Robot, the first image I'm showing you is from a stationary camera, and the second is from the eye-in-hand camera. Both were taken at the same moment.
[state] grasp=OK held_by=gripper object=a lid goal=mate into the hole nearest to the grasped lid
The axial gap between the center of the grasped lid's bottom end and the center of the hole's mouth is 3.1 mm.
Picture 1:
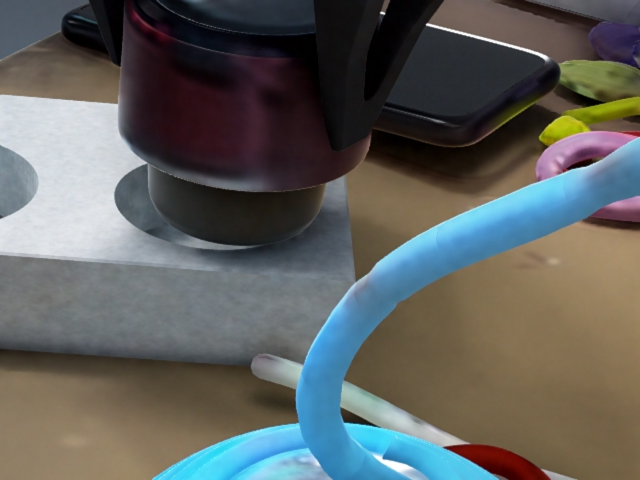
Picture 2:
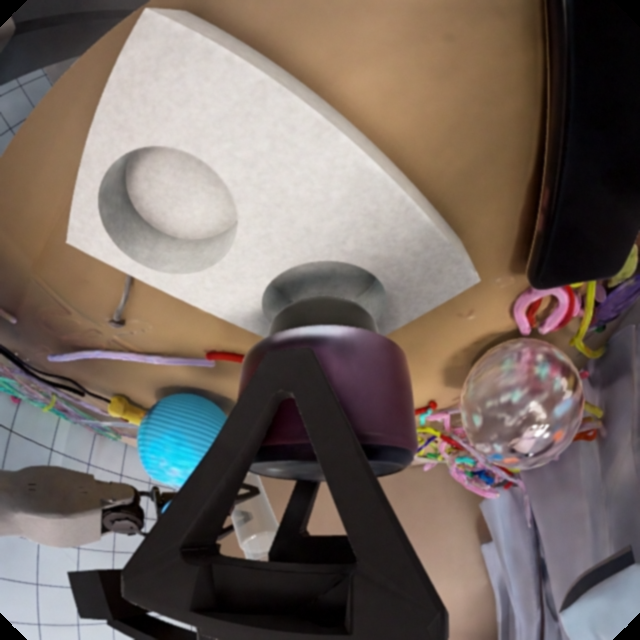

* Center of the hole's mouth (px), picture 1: (210, 200)
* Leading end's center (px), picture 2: (323, 327)
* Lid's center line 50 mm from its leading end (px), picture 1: (248, 41)
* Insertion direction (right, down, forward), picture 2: [-0.01, -0.80, 0.60]

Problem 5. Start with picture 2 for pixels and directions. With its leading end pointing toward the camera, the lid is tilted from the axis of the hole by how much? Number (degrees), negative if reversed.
0
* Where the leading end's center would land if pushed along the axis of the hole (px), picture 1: (233, 216)
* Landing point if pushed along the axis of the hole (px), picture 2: (322, 321)
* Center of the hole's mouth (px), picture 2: (324, 307)

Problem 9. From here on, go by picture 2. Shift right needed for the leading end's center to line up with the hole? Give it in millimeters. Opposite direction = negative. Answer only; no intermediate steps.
1
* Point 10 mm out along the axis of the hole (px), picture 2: (324, 326)

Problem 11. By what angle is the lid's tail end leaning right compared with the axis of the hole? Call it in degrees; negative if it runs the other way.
-1

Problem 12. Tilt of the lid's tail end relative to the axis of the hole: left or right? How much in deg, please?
Left, 1°

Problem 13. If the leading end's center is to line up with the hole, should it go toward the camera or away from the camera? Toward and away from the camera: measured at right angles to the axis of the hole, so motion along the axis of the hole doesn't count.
Toward
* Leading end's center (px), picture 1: (234, 206)
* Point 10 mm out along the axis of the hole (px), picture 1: (213, 169)
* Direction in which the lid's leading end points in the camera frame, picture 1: [-0.10, 0.86, 0.50]
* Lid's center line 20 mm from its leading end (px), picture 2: (323, 365)
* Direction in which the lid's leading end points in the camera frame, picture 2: [0.00, -0.80, 0.59]
